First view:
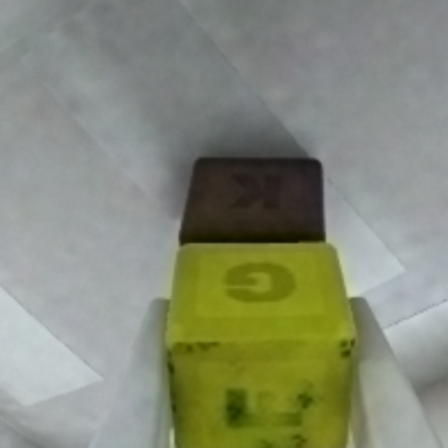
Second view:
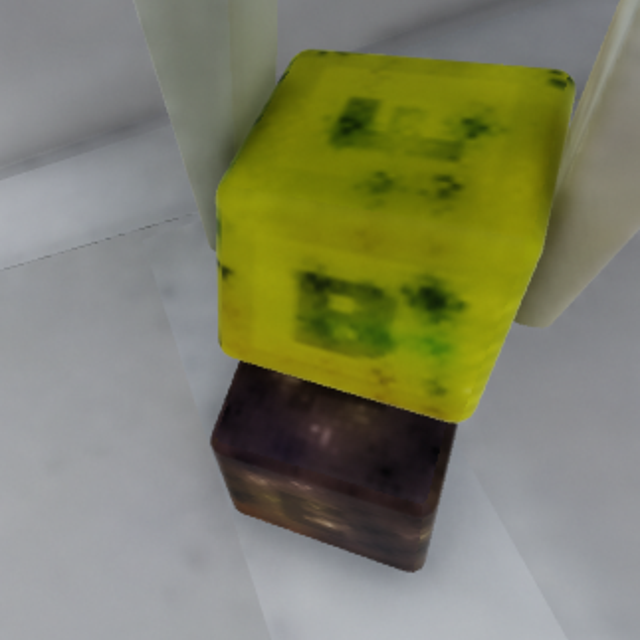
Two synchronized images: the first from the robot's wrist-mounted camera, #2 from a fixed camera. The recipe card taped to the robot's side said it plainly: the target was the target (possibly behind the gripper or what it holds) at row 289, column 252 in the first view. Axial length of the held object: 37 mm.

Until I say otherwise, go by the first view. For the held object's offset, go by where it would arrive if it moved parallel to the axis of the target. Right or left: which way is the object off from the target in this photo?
It's off to the right.
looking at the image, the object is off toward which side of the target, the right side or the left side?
the right side
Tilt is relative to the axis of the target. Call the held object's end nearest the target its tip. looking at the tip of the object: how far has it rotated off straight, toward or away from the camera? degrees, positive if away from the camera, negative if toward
+10.3°
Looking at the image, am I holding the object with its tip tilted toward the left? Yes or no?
Yes
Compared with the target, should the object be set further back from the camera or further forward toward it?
Further back
